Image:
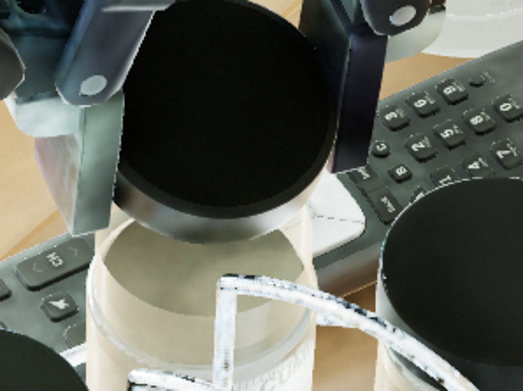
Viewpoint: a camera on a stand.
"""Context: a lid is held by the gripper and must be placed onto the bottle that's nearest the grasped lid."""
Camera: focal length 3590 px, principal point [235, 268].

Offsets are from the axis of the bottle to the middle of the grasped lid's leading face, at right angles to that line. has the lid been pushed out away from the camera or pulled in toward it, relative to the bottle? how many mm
pushed out away from the camera, 12.5 mm

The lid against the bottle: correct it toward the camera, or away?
toward the camera

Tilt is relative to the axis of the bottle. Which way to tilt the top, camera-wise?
Away from the camera.

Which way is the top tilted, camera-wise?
Toward the camera.

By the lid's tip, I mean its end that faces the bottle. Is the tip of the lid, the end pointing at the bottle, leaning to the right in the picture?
No

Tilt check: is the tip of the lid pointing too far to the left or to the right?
left
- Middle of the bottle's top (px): [202, 275]
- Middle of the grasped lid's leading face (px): [204, 132]
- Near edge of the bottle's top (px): [199, 353]
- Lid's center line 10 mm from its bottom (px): [213, 107]
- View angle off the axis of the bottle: 41.0°
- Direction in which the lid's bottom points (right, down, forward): [-0.17, 0.41, 0.90]
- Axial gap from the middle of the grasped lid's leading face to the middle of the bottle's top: 0.0251 m
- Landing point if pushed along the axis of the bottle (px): [200, 224]
